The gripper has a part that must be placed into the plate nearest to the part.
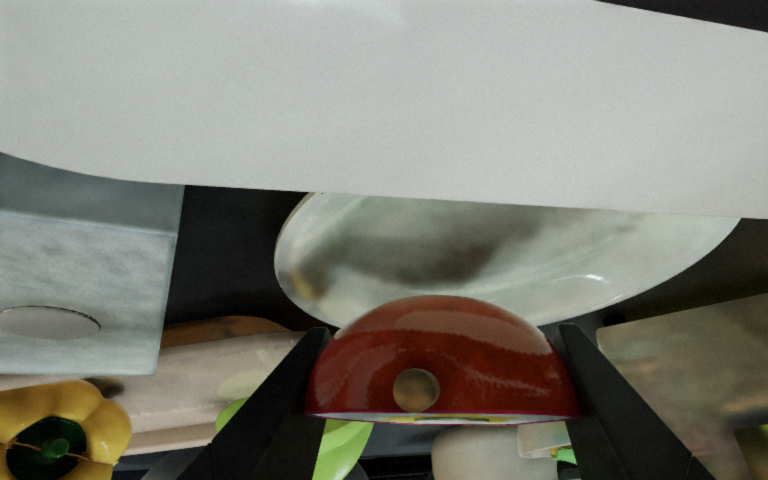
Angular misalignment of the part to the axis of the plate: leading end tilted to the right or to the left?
right

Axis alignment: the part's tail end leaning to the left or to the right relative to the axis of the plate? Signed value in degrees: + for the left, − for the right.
8

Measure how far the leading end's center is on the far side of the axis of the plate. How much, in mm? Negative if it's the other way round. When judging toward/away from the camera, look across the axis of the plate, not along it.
3.1

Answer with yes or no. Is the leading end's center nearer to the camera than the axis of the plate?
no

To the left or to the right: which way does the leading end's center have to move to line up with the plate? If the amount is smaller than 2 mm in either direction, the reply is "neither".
right

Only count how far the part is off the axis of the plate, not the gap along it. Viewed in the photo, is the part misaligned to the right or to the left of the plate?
Left

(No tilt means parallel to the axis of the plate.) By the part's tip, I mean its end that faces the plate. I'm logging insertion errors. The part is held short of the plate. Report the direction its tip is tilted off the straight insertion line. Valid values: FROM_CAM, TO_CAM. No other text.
TO_CAM
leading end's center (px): (438, 301)
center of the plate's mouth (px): (498, 267)
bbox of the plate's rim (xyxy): [289, 121, 728, 335]
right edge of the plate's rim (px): (720, 226)
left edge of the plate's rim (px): (302, 302)
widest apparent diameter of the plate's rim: 451 px
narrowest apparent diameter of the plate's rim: 196 px
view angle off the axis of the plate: 66 degrees
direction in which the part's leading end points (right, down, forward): [0.02, -0.92, 0.40]
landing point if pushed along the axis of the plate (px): (435, 283)
